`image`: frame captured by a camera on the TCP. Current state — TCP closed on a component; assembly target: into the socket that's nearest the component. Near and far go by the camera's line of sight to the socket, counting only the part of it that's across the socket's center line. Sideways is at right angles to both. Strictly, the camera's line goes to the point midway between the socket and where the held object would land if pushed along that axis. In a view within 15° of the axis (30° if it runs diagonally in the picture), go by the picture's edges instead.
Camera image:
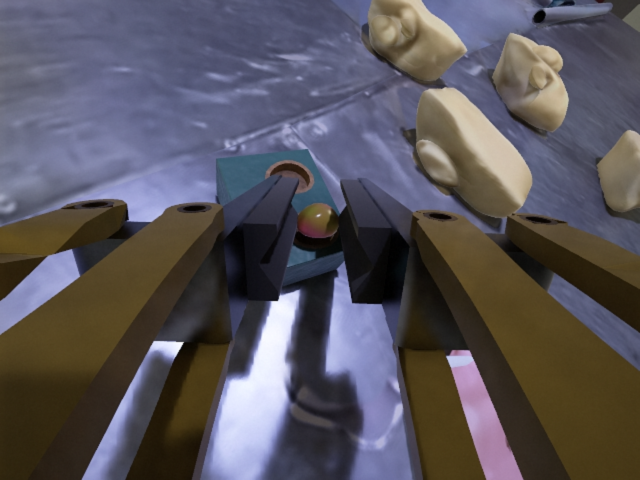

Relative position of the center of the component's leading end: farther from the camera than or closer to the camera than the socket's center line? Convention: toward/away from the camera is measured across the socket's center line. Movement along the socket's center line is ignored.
Closer

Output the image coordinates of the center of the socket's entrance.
(313, 229)

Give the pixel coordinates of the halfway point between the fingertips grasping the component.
(318, 201)

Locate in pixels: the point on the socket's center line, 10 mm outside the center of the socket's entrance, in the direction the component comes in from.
(319, 219)

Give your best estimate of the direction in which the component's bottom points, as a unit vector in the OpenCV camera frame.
[-0.28, 0.46, 0.84]

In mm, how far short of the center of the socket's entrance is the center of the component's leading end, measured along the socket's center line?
9 mm

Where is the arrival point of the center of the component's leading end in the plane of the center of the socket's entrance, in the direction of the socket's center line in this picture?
(311, 233)
